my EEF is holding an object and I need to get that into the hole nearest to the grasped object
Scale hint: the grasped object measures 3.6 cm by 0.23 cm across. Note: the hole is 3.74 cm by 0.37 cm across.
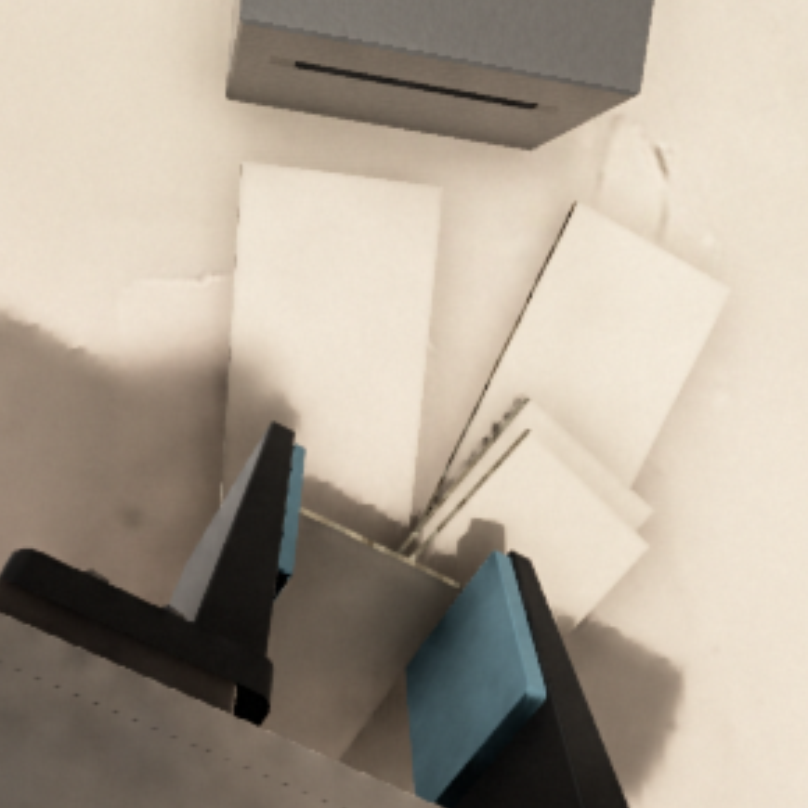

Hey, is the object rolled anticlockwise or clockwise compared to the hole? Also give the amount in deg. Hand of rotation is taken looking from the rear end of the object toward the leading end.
5° clockwise
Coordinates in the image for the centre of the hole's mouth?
(418, 86)
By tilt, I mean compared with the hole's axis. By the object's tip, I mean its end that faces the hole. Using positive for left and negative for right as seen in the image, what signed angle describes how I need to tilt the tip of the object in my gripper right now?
26°
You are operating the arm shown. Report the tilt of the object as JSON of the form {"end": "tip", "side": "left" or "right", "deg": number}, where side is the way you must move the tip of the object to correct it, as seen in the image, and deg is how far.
{"end": "tip", "side": "left", "deg": 26}
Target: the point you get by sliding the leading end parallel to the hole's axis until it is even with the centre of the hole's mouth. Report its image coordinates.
(426, 94)
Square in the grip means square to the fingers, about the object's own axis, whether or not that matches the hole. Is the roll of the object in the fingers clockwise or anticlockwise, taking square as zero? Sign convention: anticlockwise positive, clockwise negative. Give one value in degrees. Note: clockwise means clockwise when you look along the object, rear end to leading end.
-7
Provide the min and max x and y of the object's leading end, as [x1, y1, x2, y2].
[280, 496, 463, 590]
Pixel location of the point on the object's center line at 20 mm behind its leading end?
(313, 635)
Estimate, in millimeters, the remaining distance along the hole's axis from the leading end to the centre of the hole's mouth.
71.3 mm
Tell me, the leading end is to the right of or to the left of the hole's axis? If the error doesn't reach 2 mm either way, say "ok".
ok
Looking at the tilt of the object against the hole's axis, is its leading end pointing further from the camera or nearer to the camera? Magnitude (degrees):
12° nearer
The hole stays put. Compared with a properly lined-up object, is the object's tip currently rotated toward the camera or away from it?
The tip is rotated 12° toward the camera.
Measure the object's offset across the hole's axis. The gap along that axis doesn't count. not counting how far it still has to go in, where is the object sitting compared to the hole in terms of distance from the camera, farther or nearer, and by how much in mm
farther, 3.9 mm
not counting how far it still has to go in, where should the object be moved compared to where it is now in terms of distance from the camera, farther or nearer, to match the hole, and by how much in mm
nearer, 3.9 mm
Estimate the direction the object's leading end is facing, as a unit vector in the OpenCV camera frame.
[0.54, -0.78, -0.31]
